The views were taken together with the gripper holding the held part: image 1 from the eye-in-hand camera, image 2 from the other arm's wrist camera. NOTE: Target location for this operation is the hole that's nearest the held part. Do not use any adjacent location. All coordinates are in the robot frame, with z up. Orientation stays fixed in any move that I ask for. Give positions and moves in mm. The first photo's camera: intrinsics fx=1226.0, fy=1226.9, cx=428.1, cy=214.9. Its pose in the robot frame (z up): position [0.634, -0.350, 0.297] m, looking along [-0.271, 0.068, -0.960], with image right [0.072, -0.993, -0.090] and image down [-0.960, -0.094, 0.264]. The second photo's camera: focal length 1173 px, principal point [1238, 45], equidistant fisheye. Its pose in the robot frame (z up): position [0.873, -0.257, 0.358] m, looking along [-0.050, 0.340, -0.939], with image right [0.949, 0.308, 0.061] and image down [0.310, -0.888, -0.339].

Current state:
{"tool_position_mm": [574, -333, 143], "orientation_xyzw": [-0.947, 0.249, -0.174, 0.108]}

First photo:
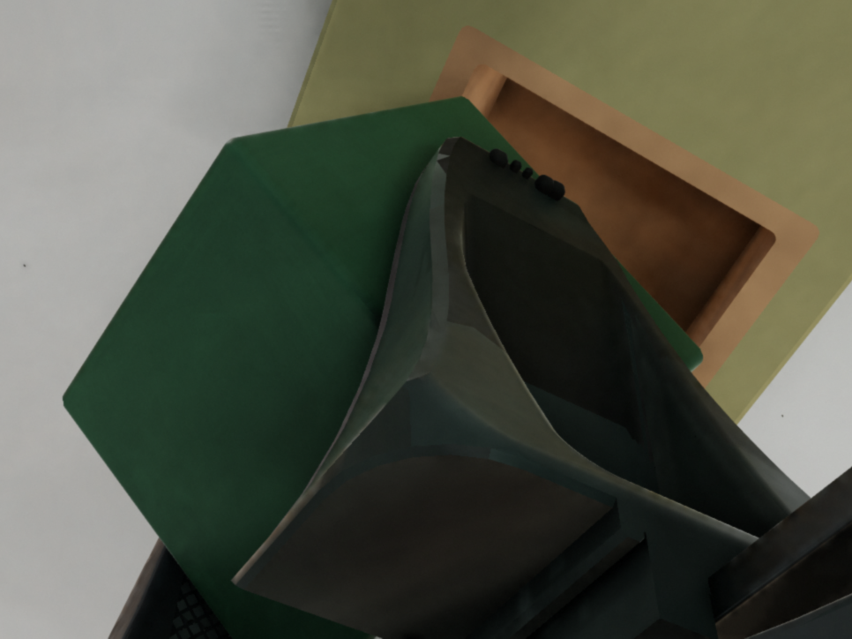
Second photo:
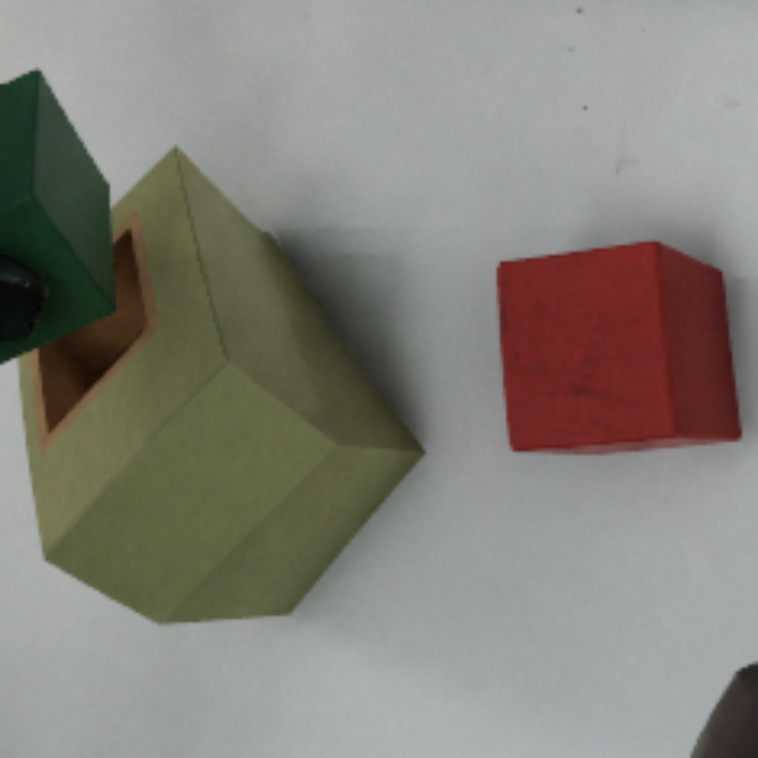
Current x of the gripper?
574 mm
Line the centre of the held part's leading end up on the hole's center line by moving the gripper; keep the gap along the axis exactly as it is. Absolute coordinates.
[574, -337, 144]
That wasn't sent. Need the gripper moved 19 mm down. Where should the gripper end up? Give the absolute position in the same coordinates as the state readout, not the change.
[574, -333, 124]
